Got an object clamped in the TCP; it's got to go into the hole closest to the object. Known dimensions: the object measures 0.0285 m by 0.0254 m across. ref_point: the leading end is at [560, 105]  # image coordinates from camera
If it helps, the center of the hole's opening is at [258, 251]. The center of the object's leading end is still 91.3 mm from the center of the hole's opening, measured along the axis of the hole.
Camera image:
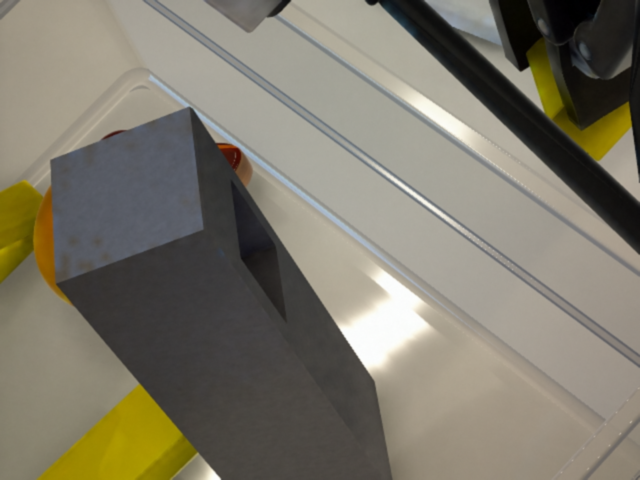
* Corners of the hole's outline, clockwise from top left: [230, 177], [275, 245], [287, 325], [240, 258]
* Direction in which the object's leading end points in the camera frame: [-0.80, 0.44, 0.41]
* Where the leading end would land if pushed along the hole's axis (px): [250, 219]

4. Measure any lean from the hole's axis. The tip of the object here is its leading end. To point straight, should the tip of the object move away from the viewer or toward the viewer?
toward

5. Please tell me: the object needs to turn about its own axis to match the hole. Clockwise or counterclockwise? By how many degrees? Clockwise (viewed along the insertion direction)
Clockwise, 10.0 degrees

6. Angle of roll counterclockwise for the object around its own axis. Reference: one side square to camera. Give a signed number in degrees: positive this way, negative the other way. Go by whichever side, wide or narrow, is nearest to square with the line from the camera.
-34.7

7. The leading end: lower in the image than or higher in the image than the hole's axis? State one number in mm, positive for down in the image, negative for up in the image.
-9

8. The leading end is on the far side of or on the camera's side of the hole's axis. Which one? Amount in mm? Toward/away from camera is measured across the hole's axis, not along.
Far side, 4 mm
